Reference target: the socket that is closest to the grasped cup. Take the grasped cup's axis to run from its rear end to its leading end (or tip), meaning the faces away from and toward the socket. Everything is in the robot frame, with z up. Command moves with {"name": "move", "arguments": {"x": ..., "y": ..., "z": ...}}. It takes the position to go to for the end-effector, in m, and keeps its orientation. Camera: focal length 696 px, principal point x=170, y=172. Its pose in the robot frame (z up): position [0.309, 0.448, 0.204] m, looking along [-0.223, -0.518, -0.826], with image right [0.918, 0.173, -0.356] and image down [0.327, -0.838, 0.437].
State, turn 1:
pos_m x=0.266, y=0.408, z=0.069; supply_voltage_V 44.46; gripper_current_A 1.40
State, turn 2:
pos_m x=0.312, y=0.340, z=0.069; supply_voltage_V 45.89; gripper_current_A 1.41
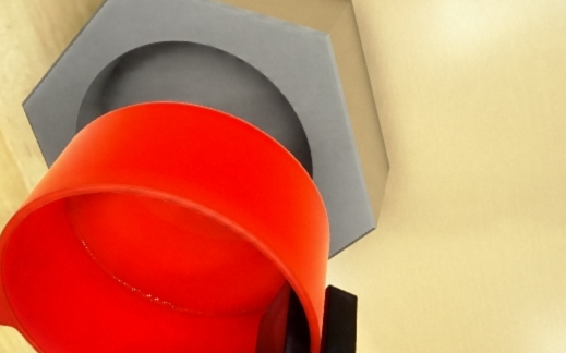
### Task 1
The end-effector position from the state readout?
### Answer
x=0.312, y=0.340, z=0.069
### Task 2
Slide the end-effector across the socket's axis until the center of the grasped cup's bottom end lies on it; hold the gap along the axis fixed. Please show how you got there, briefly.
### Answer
Now at x=0.312, y=0.340, z=0.069
Move by x=-0.010, y=-0.001, z=0.000
x: 0.312 - 0.010 = 0.302
y: 0.340 - 0.001 = 0.339
z: 0.069 + 0.000 = 0.069
Answer: {"name": "move", "arguments": {"x": 0.302, "y": 0.339, "z": 0.069}}
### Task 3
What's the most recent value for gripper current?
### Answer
1.41 A
